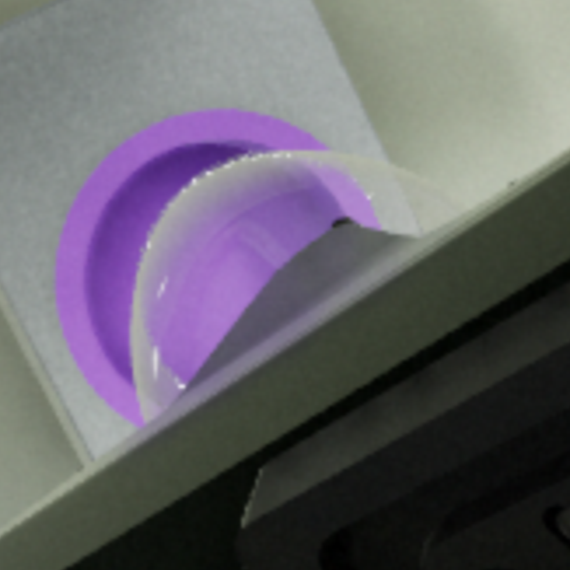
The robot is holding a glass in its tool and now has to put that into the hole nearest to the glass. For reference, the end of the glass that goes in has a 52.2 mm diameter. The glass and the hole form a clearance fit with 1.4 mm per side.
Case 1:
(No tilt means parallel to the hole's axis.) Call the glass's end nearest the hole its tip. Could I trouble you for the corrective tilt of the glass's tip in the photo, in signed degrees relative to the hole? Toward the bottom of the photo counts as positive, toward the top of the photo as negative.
+12°
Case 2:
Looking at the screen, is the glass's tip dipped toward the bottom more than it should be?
No
